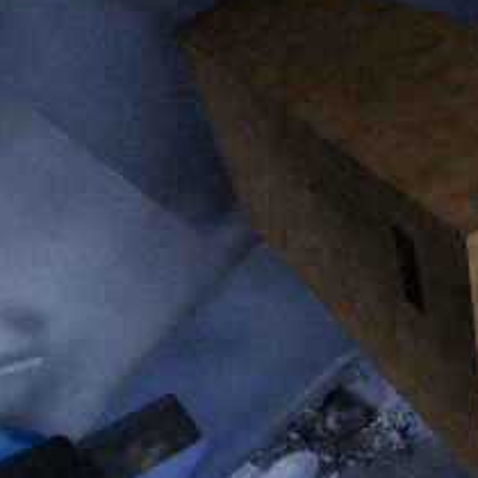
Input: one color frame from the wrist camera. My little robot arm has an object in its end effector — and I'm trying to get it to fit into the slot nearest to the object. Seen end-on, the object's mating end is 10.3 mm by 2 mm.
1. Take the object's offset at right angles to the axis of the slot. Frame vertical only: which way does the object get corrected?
Toward the top
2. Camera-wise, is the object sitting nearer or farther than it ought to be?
farther
